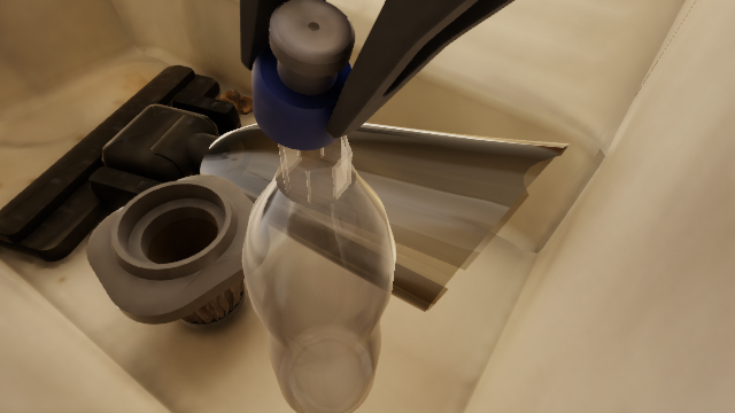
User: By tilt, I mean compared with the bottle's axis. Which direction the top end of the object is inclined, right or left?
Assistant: It is inclined to the right.
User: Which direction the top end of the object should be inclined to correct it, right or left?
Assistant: It should be inclined to the left.
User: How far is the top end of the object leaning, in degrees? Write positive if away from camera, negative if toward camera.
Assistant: -19°
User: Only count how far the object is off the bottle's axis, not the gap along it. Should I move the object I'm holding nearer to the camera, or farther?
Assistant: I should move it nearer.
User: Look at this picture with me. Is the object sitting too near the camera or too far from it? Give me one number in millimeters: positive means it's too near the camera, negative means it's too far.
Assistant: -7 mm
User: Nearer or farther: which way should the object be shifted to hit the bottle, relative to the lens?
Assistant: Nearer
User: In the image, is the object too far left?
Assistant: Yes
